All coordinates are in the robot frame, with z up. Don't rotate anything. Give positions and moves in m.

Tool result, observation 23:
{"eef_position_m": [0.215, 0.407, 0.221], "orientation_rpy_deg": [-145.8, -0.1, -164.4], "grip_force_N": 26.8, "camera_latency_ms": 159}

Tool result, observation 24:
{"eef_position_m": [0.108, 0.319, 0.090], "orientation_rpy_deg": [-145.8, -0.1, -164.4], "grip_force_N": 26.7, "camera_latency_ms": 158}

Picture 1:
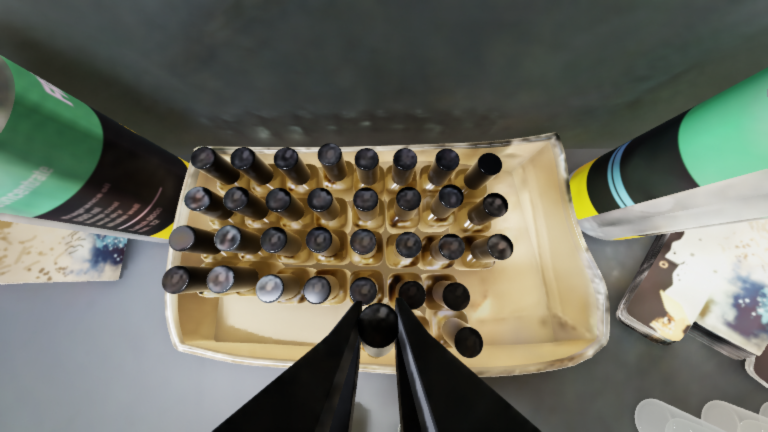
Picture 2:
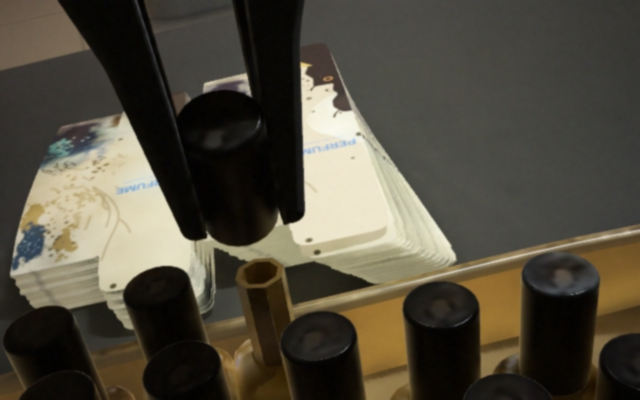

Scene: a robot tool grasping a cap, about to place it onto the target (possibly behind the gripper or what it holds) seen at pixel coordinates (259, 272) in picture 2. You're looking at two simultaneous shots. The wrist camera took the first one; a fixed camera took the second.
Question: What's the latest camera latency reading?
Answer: 158 ms
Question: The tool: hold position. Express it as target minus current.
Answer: [0.000, 0.000, 0.000]
